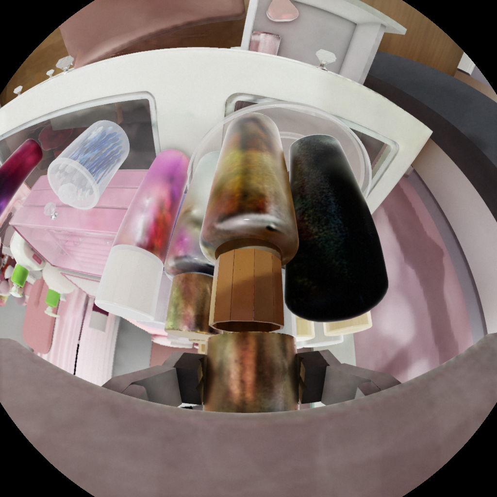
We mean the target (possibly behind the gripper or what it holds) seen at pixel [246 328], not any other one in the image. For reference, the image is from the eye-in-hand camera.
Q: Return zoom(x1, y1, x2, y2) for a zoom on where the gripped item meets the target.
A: zoom(210, 310, 360, 460)
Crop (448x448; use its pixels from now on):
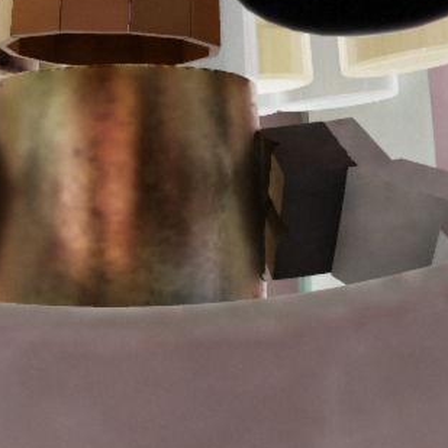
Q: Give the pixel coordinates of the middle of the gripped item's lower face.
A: (122, 96)
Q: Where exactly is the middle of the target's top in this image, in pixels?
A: (109, 54)
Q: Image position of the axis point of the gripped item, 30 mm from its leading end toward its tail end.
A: (123, 293)
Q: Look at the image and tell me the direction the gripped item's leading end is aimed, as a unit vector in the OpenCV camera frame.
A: [0.00, -0.78, 0.62]
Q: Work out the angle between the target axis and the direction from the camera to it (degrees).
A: 80 degrees
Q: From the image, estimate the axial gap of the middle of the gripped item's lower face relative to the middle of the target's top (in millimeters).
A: 7 mm
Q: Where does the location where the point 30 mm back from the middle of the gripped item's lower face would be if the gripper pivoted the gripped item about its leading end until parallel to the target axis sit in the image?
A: (119, 289)
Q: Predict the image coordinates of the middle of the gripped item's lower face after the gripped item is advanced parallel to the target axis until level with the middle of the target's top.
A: (122, 54)
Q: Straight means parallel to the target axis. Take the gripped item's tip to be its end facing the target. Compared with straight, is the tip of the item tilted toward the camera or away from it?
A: The tip is tilted 6° away from the camera.
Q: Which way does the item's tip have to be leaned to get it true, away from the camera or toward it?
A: Toward
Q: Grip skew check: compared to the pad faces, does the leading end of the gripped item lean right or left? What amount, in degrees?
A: 0 degrees
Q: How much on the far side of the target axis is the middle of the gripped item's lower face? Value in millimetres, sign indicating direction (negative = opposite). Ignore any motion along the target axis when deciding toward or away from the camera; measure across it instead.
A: 0
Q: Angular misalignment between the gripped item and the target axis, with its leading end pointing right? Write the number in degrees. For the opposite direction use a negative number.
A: -1
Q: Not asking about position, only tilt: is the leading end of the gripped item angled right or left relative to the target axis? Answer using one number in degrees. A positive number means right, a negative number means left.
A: -1
